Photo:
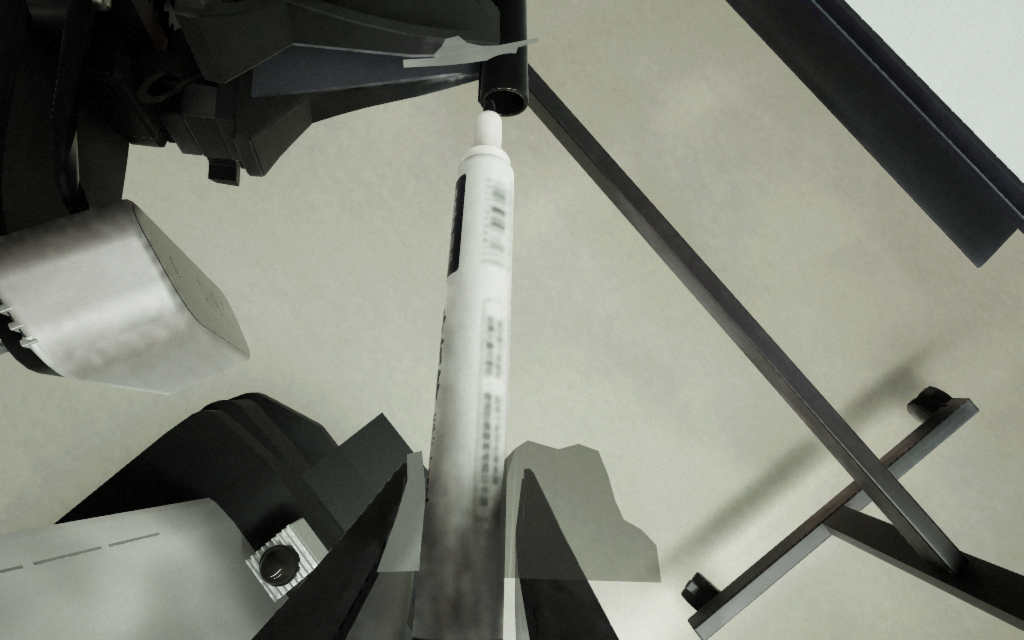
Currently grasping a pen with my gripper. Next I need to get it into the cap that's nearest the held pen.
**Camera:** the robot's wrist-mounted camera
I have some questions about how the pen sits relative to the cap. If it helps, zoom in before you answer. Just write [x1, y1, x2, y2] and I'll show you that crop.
[400, 0, 590, 190]
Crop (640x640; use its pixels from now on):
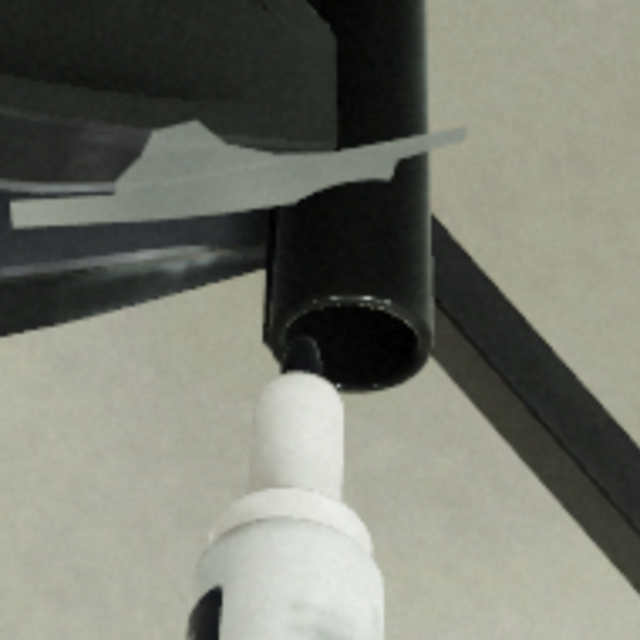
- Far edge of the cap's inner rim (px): [348, 387]
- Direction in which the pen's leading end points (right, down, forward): [0.02, -0.90, 0.44]
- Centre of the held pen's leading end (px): [303, 340]
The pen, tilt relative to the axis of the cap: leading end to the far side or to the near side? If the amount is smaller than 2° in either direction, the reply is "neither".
Far side
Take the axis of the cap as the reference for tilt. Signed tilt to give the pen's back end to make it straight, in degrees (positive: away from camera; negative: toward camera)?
+15.4°
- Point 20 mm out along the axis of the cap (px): [344, 561]
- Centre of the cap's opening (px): [350, 348]
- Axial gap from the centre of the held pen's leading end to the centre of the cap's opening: 2.3 mm
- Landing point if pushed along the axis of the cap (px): [304, 315]
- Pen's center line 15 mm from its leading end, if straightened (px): [297, 504]
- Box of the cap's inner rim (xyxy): [283, 306, 417, 386]
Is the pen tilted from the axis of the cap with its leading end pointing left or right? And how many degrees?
0.8° right
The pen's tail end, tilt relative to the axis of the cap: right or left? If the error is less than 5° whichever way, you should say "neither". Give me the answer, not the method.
neither
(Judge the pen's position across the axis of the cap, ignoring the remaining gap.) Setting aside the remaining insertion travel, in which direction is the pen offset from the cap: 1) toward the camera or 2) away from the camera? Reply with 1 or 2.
1
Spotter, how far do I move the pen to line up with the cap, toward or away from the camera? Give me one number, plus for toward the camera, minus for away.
-4.4 mm
